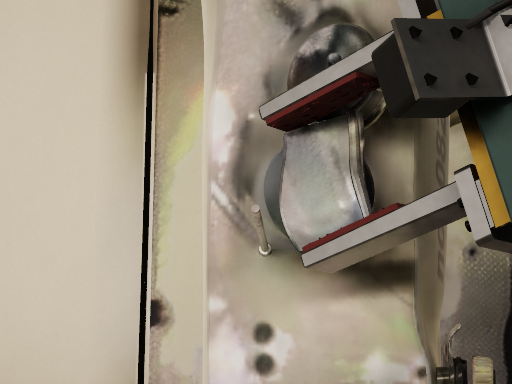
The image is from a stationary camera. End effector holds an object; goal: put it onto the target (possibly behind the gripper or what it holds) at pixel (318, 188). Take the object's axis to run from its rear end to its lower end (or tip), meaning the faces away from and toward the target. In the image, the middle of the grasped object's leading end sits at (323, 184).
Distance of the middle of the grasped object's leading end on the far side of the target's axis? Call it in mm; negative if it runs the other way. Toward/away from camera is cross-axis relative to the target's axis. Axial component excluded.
0

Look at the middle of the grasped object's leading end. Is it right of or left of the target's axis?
right

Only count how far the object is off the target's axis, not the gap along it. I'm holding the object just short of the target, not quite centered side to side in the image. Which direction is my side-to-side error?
Rightward.
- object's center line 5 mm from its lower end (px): (322, 179)
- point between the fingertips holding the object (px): (296, 189)
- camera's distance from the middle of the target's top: 60.8 cm
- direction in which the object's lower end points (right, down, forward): [0.06, 0.32, 0.95]
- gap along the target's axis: 5 mm
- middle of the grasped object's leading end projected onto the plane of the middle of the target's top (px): (323, 188)
